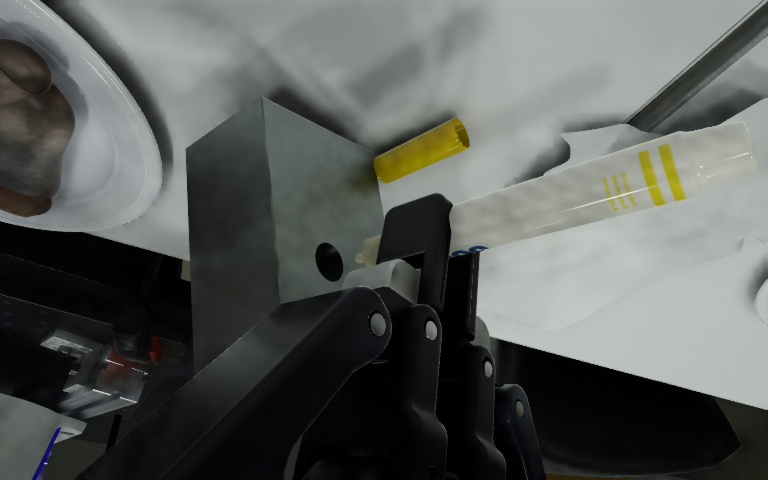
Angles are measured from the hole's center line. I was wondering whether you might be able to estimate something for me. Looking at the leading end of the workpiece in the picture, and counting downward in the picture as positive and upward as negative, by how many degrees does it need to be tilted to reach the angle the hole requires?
+3°

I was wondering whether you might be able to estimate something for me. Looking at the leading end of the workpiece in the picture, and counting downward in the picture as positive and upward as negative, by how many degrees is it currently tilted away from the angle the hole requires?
-3°

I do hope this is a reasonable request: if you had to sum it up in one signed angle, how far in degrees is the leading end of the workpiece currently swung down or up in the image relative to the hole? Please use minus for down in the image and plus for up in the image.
+3°

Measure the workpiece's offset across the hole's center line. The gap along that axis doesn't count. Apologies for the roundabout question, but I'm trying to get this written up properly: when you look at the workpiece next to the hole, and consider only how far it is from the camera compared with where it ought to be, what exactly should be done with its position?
Move it farther from the camera

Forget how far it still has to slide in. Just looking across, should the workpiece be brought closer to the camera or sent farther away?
farther away

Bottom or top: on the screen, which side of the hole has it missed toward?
bottom

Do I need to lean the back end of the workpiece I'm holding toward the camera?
No.
